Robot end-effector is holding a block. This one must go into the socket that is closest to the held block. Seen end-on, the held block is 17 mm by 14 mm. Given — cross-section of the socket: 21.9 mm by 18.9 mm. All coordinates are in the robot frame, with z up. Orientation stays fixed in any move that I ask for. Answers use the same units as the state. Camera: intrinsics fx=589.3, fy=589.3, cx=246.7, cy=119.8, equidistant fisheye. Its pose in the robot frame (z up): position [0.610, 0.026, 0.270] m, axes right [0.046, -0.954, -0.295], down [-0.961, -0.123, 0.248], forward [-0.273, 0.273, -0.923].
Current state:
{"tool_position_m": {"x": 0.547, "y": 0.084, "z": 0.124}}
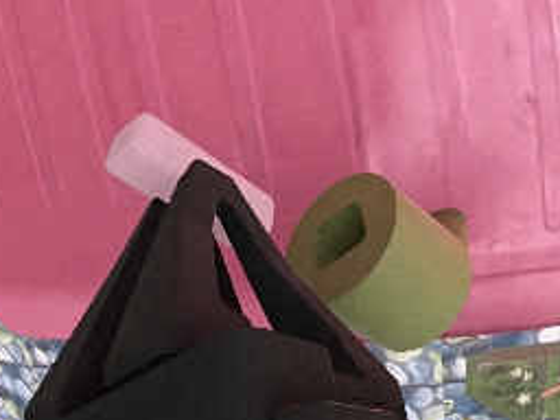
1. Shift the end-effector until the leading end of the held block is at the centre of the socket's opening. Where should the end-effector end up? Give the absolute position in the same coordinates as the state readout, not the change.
{"x": 0.540, "y": 0.062, "z": 0.106}
